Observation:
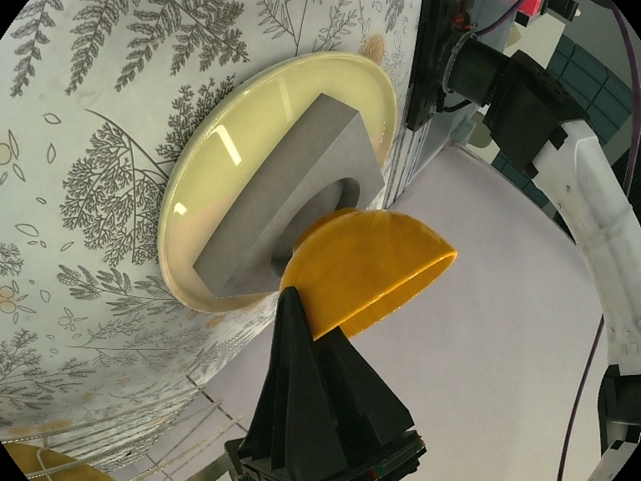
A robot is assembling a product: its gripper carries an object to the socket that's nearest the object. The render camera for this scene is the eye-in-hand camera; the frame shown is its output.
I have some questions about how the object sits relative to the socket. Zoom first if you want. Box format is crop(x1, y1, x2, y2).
crop(200, 110, 460, 370)
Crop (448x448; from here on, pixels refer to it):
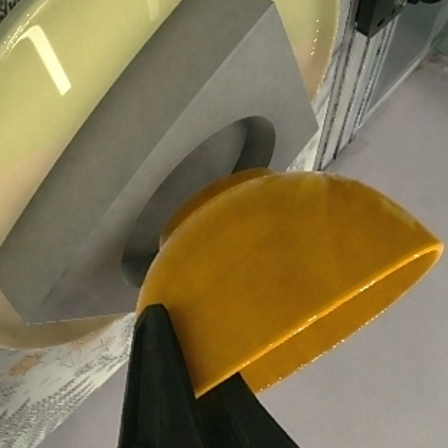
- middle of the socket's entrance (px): [205, 207]
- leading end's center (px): [223, 217]
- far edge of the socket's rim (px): [229, 227]
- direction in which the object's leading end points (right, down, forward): [-0.48, -0.76, 0.44]
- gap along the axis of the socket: 10.0 mm
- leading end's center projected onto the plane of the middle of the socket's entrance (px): [204, 201]
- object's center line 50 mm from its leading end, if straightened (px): [325, 306]
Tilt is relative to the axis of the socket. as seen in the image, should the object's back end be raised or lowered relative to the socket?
it should be raised.
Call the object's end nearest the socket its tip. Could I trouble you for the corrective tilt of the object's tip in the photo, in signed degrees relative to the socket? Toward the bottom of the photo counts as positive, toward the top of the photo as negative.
+15°
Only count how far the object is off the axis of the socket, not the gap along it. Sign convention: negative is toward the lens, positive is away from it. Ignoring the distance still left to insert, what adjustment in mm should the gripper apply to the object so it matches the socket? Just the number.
4.8
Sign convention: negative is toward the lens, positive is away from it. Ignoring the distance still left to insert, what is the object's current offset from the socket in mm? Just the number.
-4.8
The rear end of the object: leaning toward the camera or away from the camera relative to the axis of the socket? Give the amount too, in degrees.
toward, 8°
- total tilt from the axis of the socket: 17°
